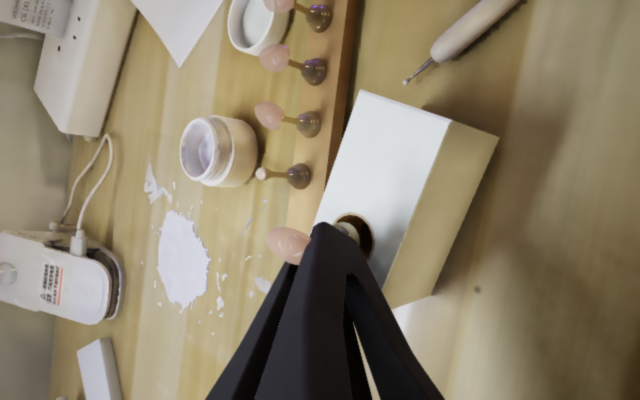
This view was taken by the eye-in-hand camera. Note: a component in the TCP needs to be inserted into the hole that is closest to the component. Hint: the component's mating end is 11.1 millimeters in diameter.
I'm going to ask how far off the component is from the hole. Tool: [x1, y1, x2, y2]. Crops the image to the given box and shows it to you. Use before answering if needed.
[240, 190, 380, 330]
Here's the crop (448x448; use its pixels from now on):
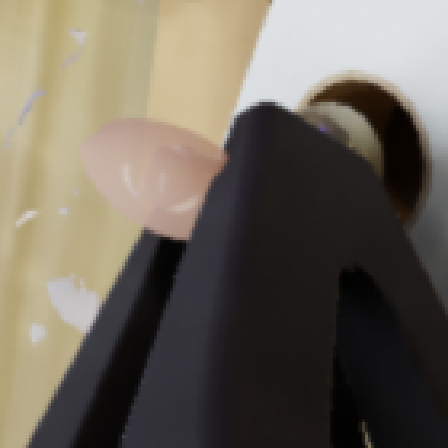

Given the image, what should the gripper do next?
Tilt the component's back end 4° farther from the camera, pivoting on its leading end. Then guide it straight in.
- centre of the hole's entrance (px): [354, 161]
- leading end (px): [333, 163]
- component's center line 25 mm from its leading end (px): [156, 180]
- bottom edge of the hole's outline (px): [364, 245]
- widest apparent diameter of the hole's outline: 165 px
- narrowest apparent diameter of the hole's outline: 132 px
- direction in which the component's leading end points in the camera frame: [0.60, 0.02, 0.80]
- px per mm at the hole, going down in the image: 10.6
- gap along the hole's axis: 3.9 mm
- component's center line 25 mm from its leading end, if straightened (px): [142, 184]
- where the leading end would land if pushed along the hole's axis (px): [358, 161]
